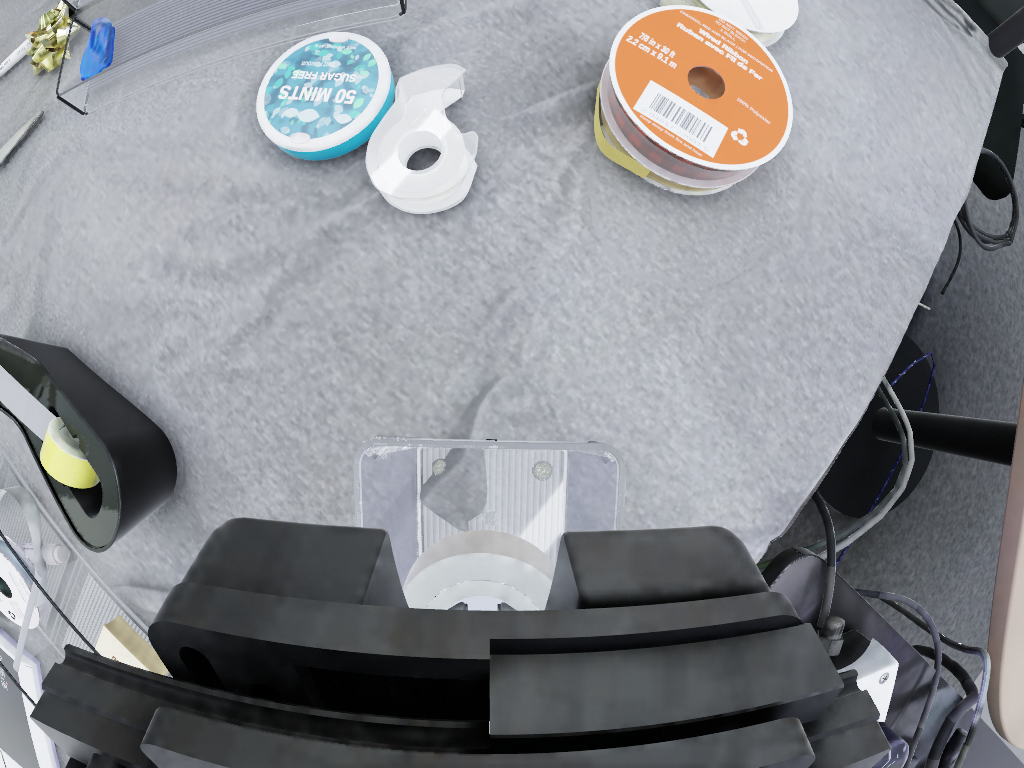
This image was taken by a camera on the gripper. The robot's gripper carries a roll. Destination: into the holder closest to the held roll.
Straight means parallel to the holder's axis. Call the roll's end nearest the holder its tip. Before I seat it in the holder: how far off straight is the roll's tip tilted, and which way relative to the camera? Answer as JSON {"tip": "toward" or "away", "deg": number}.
{"tip": "toward", "deg": 4.0}
